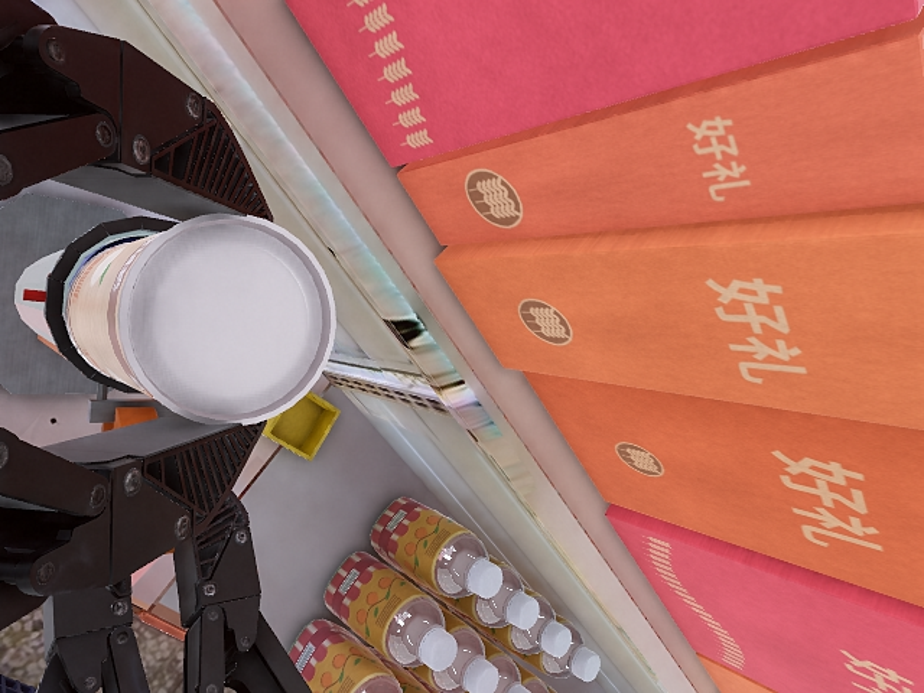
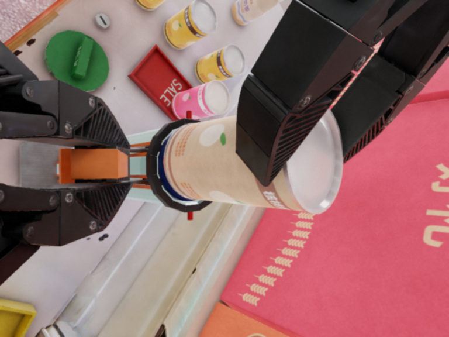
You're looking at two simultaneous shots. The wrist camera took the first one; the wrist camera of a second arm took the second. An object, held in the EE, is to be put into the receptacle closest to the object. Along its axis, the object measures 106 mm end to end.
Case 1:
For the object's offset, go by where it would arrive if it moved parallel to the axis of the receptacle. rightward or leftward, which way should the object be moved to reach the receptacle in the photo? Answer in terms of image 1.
rightward

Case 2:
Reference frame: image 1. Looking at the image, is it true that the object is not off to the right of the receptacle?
Yes

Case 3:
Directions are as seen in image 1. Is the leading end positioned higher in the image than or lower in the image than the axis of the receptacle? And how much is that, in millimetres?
lower, 3 mm

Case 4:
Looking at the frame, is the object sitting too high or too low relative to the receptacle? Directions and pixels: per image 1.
Too low

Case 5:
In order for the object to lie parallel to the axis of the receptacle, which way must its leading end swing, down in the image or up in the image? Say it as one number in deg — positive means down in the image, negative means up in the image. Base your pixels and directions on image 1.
-1

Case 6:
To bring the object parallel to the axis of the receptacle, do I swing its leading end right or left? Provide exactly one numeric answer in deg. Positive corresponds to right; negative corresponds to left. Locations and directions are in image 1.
1

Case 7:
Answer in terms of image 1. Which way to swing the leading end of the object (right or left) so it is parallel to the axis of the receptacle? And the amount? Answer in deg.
right, 1 deg
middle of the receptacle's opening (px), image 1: (152, 306)
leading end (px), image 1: (150, 314)
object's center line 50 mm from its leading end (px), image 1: (184, 316)
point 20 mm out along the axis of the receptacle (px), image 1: (164, 307)
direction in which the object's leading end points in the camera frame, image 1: [-0.65, -0.06, 0.76]
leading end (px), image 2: (196, 161)
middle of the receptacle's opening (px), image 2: (192, 165)
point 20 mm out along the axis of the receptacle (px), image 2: (207, 164)
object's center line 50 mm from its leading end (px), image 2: (242, 159)
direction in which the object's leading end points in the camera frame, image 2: [-0.70, 0.01, 0.72]
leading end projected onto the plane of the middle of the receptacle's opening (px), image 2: (189, 161)
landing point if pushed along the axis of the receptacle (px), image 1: (145, 313)

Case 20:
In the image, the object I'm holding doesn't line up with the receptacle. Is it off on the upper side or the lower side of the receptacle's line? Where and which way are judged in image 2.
upper
